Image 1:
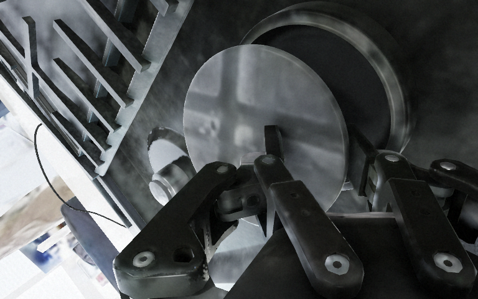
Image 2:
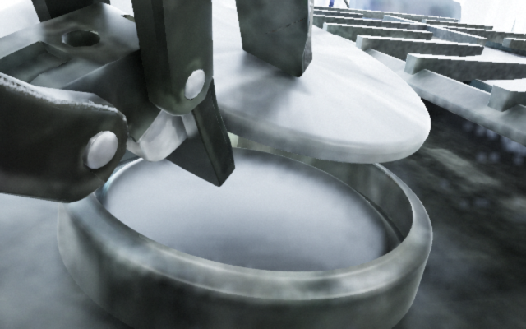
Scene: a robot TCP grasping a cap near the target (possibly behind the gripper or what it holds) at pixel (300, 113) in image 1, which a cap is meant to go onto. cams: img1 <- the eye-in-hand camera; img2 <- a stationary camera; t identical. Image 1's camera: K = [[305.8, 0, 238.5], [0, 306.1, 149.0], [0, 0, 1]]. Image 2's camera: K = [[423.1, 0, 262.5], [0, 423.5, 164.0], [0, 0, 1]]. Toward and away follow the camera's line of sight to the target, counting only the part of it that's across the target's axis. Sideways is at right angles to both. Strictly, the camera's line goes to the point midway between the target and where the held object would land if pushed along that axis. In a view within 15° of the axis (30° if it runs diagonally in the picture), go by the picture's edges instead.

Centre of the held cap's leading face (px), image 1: (255, 142)
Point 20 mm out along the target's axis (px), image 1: (283, 128)
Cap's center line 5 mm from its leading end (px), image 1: (251, 145)
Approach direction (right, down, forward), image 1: [0.63, -0.49, 0.60]
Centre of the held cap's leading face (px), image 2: (270, 65)
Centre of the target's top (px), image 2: (253, 170)
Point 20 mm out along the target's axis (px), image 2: (262, 116)
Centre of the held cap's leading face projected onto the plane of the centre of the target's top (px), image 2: (253, 158)
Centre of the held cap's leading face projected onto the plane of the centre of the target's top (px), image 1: (286, 117)
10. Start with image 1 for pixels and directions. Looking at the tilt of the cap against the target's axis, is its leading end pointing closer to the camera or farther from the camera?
Farther
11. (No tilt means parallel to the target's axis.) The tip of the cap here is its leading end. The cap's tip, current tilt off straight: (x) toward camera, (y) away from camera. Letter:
y
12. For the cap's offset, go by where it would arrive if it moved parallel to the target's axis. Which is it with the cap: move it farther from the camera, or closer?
Move it closer to the camera, 10.8 mm.
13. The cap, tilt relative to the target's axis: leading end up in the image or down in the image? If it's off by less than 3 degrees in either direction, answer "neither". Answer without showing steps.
Down
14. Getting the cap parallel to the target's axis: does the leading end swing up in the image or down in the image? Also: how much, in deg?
Up, 6 degrees
